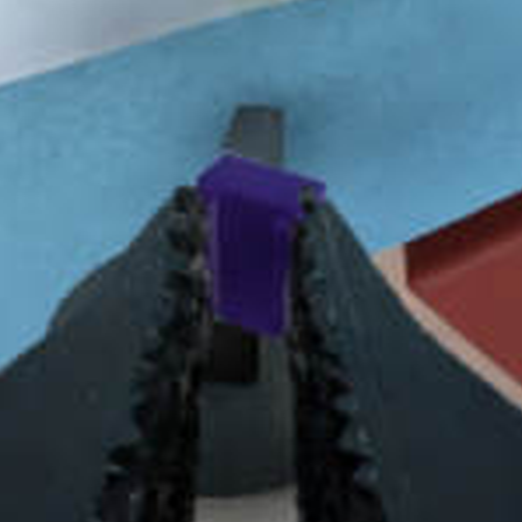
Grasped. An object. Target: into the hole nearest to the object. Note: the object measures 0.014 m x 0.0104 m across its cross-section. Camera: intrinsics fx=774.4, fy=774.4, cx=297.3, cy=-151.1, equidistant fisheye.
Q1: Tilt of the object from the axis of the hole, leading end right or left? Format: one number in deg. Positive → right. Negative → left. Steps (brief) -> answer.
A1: Leading end at (259, 314)
20 mm back along its center line: (260, 204)
If it were straight, that would be at (260, 215)
The difference has a component of 1.3 px right
At about 8.48 px/mm, that's 1.3 / 8.48 = 0.2 mm
Its back end leans asin(0.2 / 20) = 1° that way, so its leading end points left
Answer: -1
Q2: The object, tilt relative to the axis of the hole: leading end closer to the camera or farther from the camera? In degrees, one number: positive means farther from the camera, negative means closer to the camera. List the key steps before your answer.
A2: Leading end at (259, 314)
20 mm back along its center line: (260, 204)
If it were straight, that would be at (260, 215)
The difference has a component of 10.9 px farther from the camera
At about 5.82 px/mm, that's 10.9 / 5.82 = 1.9 mm
Its back end leans asin(1.9 / 20) = 5° that way, so its leading end points closer to the camera
Answer: -5
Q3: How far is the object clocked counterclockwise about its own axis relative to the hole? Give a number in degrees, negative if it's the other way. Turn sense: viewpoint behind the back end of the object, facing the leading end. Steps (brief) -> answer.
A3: Across its leading end, its midline runs from (226, 302) to (292, 327)
Matched to the hole, that would run from (222, 311) to (295, 317)
So it's rolled about 21° clockwise
Answer: -21
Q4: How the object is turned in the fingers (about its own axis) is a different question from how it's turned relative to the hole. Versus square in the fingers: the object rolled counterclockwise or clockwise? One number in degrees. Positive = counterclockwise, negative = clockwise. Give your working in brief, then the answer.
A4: Across its leading end, its midline runs from (226, 302) to (292, 327)
Square in the fingers, that would run from (222, 313) to (295, 315)
So it's rolled about 27° clockwise
Answer: -27
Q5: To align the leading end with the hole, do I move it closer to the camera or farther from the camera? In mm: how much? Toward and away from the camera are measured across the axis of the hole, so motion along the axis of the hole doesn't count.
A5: 2.6 mm farther
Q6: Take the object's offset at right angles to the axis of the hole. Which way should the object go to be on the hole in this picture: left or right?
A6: left
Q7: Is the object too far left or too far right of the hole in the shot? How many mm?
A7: Right, 6.6 mm
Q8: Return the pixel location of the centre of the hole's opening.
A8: (212, 351)
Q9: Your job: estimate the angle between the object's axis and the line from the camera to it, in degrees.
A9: 42
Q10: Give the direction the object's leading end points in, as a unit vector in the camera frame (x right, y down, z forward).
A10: [-0.04, 0.97, 0.23]
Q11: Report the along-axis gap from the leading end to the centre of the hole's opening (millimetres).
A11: 12.7
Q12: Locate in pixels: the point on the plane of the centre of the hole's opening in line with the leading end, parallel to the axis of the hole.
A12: (258, 364)
